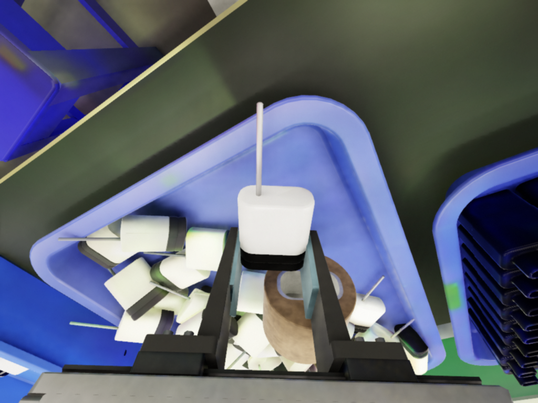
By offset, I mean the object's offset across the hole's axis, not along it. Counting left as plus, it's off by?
26.3 mm
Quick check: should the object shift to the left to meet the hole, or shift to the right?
It should shift to the right.
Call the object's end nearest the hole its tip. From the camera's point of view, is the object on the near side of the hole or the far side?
The near side.
